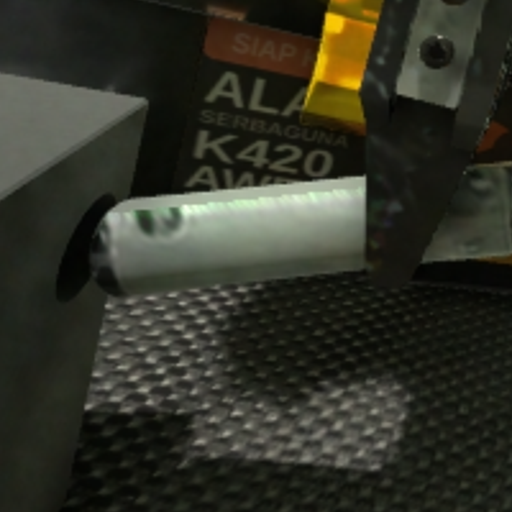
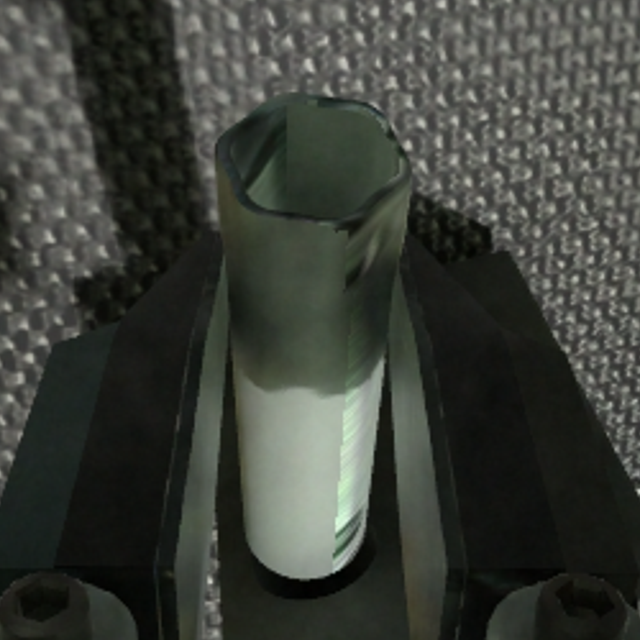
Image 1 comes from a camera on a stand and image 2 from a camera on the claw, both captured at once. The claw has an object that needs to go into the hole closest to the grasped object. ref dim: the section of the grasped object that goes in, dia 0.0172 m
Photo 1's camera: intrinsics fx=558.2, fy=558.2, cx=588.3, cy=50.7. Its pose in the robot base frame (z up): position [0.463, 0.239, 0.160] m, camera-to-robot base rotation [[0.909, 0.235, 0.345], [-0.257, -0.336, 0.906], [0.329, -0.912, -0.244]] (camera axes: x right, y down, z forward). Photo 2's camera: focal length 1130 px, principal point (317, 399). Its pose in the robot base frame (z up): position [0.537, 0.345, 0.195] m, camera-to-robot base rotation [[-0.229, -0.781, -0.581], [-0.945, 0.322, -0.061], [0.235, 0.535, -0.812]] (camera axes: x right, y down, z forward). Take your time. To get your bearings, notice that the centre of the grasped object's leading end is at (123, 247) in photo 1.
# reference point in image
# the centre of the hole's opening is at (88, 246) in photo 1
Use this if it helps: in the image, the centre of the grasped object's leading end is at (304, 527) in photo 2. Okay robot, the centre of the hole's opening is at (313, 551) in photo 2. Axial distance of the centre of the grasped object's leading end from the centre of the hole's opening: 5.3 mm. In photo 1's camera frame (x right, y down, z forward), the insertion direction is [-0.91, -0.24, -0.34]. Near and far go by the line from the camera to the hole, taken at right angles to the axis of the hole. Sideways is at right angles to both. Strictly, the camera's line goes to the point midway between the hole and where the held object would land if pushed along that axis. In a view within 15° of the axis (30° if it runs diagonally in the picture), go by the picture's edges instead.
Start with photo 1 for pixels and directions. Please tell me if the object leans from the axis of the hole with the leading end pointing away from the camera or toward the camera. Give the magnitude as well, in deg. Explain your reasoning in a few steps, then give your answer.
If it were straight, the object would be seen about 75° from end-on
It's seen about 55° from end-on
Its rear end leans 75 - 55 = 20° toward the camera, so its leading end points away from the camera
=> 20 deg away

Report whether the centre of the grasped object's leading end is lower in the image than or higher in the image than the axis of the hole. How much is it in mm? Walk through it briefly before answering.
Leading end at (123, 247), hole at (88, 246)
Gap along the axis ≈ 5.3 mm
Pushed straight in, it lands at (89, 243)
Its miss has a component of 2.5 px up in the image
Scale that way ≈ 6.28 px/mm
Offset = 2.5 / 6.28 = 0.4 mm
=> 0.4 mm higher

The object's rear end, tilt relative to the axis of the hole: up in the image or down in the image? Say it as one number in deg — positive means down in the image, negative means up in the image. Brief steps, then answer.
Leading end at (123, 247)
50 mm back along its center line: (399, 217)
If it were straight, that would be at (400, 275)
The difference has a component of 53.4 px up in the image
At about 5.27 px/mm, that's 53.4 / 5.27 = 10.1 mm
Its rear end leans asin(10.1 / 50) = 12° that way, so its leading end points down in the image
=> -12
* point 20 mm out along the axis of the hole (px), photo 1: (213, 258)
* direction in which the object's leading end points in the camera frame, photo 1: [-0.99, 0.08, -0.09]
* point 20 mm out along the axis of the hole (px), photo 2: (281, 447)
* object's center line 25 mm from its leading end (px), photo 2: (306, 434)
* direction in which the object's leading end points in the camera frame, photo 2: [-0.02, 0.56, 0.83]
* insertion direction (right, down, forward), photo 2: [0.22, 0.78, 0.58]
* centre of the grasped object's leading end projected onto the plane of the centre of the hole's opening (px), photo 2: (313, 553)

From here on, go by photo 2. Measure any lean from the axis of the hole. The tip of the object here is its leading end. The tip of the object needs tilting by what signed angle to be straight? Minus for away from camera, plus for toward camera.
+22°

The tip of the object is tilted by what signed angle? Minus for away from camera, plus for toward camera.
-22°
